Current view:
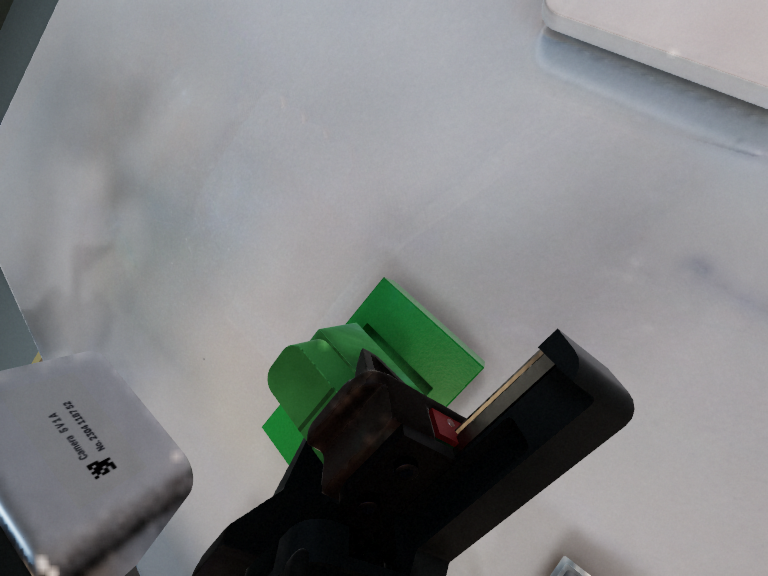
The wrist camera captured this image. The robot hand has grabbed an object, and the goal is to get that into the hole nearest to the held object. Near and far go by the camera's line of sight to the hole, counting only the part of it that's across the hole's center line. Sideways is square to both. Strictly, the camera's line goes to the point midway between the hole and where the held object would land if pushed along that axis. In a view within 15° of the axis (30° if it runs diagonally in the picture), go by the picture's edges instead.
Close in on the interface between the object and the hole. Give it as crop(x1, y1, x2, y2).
crop(290, 260, 480, 450)
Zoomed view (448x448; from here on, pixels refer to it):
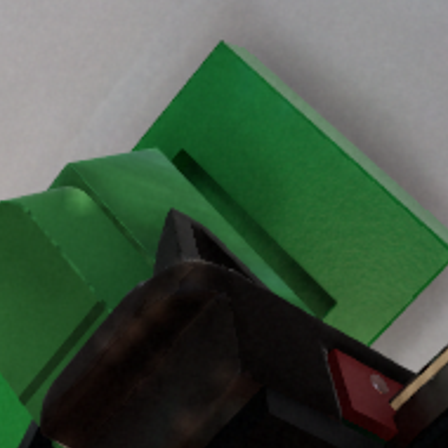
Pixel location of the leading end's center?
(200, 273)
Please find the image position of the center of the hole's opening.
(221, 260)
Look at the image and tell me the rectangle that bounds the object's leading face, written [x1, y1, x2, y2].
[92, 146, 327, 409]
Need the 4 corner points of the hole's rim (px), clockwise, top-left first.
(182, 147), (338, 303), (264, 382), (119, 223)
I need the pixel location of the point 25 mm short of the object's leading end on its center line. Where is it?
(150, 301)
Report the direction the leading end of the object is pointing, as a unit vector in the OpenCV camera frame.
[0.41, 0.02, 0.91]
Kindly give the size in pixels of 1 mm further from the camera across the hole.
3.2
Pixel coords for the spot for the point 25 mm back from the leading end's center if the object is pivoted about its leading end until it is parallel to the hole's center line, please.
(158, 296)
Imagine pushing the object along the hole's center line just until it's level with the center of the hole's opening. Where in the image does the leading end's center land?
(233, 254)
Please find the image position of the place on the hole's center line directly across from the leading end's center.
(187, 279)
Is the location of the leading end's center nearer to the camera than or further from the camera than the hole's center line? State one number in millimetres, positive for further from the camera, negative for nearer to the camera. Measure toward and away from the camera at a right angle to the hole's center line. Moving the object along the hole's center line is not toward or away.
-4.0
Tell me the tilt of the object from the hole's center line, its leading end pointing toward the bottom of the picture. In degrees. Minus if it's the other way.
-1
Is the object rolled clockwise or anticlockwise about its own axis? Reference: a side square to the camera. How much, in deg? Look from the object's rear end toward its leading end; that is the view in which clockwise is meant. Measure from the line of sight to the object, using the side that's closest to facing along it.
16 deg anticlockwise
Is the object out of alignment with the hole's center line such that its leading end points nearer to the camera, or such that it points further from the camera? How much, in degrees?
5 deg nearer
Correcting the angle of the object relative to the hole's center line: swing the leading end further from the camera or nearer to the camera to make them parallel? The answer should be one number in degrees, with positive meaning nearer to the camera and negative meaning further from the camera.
-5
